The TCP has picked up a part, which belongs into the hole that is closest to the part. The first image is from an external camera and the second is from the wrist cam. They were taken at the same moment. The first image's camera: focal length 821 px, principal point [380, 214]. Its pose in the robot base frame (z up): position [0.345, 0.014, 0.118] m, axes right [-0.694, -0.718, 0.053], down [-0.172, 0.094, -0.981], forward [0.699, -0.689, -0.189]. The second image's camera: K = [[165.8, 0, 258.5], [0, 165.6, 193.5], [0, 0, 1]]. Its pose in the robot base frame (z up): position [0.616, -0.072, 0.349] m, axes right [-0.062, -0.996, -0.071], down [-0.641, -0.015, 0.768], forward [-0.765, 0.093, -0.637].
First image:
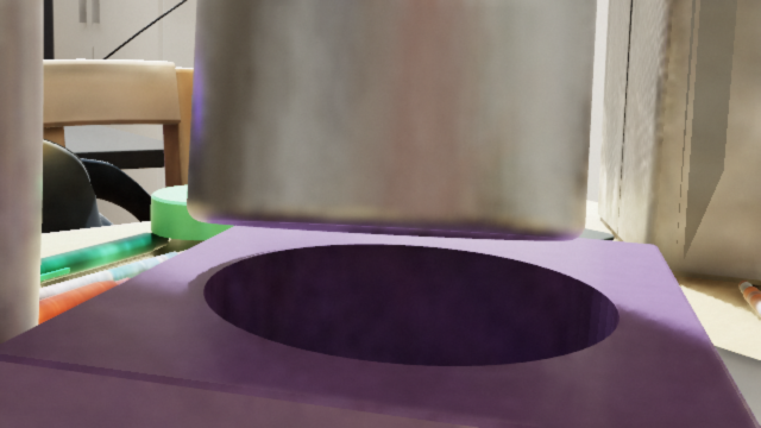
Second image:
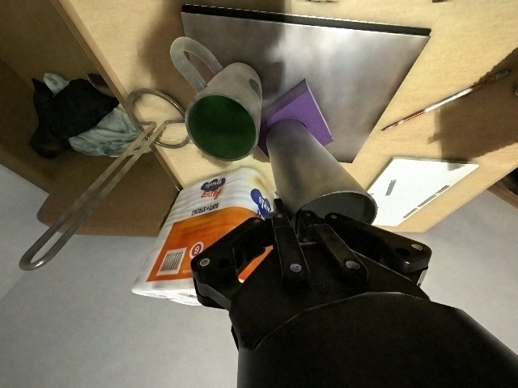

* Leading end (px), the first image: [384, 231]
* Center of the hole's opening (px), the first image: [410, 290]
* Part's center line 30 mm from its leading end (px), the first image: [393, 72]
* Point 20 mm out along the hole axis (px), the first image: [416, 184]
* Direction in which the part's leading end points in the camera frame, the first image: [-0.05, 1.00, -0.04]
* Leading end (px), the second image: [286, 140]
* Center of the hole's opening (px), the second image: [287, 139]
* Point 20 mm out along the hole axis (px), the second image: [287, 145]
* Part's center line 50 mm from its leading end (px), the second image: [292, 152]
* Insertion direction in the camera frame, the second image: [0.07, -0.77, 0.64]
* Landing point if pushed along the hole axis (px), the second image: [286, 136]
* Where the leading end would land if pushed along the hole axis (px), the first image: [381, 286]
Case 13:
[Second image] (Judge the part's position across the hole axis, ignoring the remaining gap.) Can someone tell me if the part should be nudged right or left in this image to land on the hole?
It should be nudged right.
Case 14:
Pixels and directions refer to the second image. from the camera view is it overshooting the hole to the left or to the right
to the left
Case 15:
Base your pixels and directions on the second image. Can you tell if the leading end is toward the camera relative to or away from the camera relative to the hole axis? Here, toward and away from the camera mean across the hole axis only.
Toward
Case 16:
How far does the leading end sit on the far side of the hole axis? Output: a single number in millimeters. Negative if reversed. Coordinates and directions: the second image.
-5.2
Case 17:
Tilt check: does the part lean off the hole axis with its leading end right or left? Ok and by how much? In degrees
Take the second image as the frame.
Left, 10.2°
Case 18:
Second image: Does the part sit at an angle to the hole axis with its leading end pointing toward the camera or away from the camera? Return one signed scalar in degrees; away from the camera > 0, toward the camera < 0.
8.5
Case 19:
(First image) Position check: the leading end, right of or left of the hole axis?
Left
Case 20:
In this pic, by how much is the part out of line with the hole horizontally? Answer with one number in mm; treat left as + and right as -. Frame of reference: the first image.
+5.3 mm
